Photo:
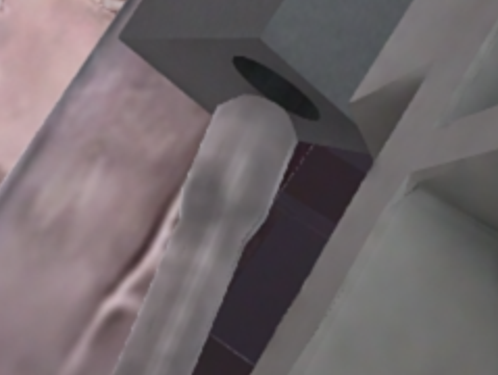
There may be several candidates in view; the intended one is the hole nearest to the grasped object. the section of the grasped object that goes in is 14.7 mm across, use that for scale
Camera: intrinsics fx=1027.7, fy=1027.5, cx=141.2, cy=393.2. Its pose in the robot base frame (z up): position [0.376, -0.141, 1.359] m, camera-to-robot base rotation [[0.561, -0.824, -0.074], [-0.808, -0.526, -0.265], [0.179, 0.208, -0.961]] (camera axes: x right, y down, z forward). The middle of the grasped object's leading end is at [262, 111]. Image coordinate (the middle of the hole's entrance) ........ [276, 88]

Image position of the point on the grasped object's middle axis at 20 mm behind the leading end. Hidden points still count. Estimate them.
[218, 215]
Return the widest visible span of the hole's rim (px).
106
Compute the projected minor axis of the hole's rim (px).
26
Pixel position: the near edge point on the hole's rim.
[283, 77]
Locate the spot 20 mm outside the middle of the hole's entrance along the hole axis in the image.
[207, 190]
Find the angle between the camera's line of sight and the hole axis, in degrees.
77
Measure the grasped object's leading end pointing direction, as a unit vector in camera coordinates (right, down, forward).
[0.38, -0.91, 0.15]
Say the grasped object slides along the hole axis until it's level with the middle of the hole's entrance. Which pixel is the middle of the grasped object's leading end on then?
[273, 94]
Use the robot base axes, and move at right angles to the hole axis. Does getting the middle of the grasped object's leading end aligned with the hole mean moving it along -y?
No
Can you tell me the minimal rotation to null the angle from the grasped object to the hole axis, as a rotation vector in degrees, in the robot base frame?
[0, -15, -8]
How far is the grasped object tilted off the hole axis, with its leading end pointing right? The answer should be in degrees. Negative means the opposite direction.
-11
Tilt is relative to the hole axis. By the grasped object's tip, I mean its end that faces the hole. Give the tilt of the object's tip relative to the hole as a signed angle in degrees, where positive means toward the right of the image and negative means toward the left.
-11°
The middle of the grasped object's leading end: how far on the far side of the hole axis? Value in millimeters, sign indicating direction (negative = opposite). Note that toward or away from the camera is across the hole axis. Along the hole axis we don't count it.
+4.1
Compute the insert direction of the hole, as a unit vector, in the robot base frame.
[1.00, 0.00, 0.00]
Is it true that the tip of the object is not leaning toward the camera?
Yes
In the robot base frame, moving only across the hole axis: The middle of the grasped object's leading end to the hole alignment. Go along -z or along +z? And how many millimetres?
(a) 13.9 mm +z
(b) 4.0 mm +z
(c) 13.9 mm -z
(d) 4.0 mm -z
b
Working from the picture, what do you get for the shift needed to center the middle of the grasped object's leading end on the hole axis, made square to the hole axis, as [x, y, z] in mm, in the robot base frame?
[0.0, 1.1, 4.0]
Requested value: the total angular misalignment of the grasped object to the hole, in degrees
17
